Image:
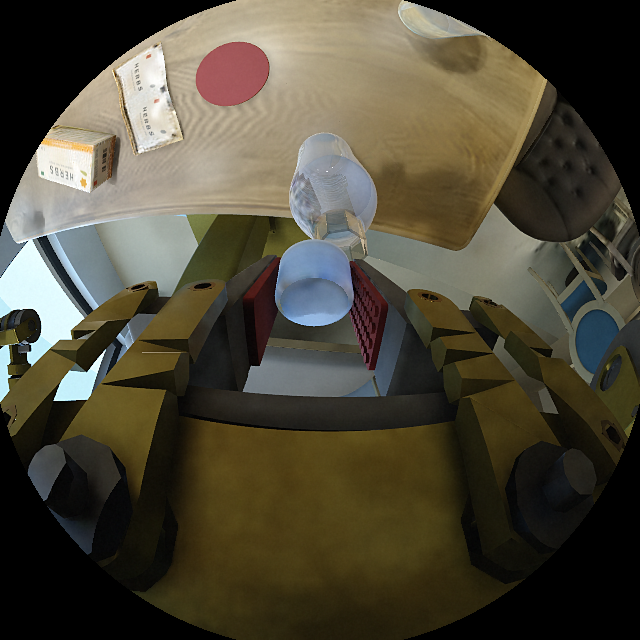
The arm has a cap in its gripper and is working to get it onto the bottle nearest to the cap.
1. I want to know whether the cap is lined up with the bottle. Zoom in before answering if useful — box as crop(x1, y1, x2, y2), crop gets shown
crop(240, 190, 450, 400)
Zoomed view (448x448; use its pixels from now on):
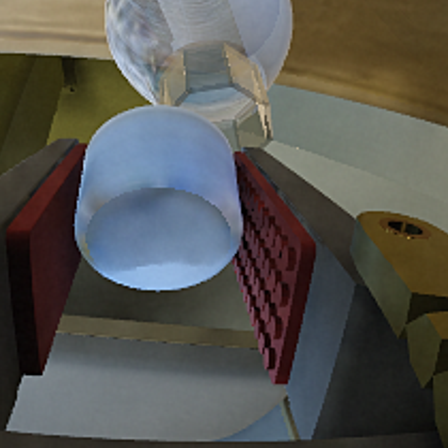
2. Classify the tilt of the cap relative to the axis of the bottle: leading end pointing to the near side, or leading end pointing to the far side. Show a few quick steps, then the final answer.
Leading end at (159, 166)
20 mm back along its center line: (158, 233)
If it were straight, that would be at (159, 237)
The difference has a component of 4.3 px to the near side
At about 3.56 px/mm, that's 4.3 / 3.56 = 1.2 mm
Its tail end leans asin(1.2 / 20) = 3° that way, so its leading end points to the far side
Answer: Far side
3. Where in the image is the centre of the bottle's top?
(218, 130)
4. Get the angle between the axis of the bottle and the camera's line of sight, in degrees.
37
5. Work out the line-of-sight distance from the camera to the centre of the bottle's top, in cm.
11.2 cm
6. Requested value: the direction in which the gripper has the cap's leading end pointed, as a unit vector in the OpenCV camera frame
[-0.01, -0.77, 0.64]
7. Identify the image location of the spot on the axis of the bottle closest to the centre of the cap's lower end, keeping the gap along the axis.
(222, 159)
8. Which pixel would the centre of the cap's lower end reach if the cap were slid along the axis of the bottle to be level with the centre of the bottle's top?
(159, 138)
